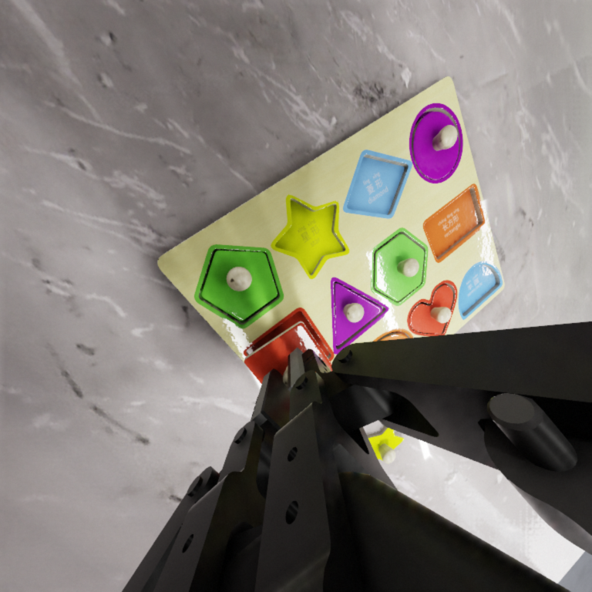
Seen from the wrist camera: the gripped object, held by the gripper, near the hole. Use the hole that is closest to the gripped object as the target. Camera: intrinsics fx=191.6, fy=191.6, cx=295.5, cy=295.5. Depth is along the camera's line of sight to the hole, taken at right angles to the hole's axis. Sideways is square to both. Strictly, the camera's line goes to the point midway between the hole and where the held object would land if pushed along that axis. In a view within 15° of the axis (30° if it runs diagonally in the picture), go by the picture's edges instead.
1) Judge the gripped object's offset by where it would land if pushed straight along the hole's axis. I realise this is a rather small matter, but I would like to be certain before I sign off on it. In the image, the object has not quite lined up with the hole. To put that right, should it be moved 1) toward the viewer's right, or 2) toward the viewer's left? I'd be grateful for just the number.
1

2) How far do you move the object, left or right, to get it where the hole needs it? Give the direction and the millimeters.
3 mm right

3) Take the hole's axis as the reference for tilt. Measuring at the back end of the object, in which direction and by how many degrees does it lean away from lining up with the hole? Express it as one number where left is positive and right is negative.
+10°

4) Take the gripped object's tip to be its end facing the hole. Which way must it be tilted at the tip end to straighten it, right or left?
left

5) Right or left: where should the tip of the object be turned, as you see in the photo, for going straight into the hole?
left
